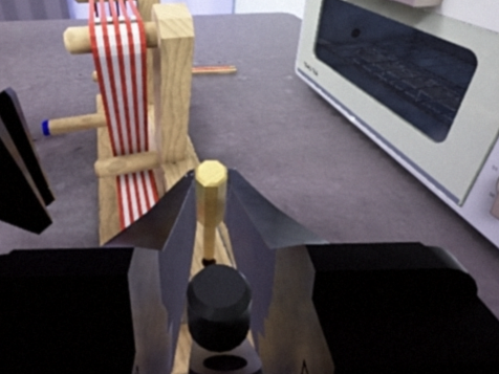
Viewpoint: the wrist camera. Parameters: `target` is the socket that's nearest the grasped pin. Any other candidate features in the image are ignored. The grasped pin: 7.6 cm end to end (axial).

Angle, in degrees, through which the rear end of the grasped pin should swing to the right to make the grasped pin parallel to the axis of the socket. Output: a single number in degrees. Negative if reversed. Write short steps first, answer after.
Bottom at (208, 255)
50 mm back along its center line: (210, 206)
If it were straight, that would be at (210, 183)
The difference has a component of 0.1 px to the right
At about 2.28 px/mm, that's 0.1 / 2.28 = 0.0 mm
Its rear end leans asin(0.0 / 50) = 0° that way
Answer: 0

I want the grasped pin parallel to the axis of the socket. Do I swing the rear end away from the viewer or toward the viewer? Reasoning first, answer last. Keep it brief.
If it were straight, the grasped pin would be seen about 37° from end-on
It's seen about 22° from end-on
Its rear end leans 37 - 22 = 15° toward the viewer, so its bottom points away from the viewer
Answer: Away

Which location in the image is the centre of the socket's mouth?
(208, 261)

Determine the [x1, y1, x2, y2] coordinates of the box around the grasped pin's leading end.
[203, 249, 214, 261]

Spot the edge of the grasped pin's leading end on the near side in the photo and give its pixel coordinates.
(208, 261)

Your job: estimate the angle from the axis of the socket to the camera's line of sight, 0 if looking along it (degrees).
36°

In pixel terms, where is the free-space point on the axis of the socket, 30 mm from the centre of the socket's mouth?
(210, 222)

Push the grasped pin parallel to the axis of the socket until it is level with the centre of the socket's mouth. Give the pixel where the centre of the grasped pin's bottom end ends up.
(208, 261)

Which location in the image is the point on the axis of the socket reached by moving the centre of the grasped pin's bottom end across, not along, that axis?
(209, 255)

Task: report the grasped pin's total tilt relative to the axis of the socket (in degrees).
15°
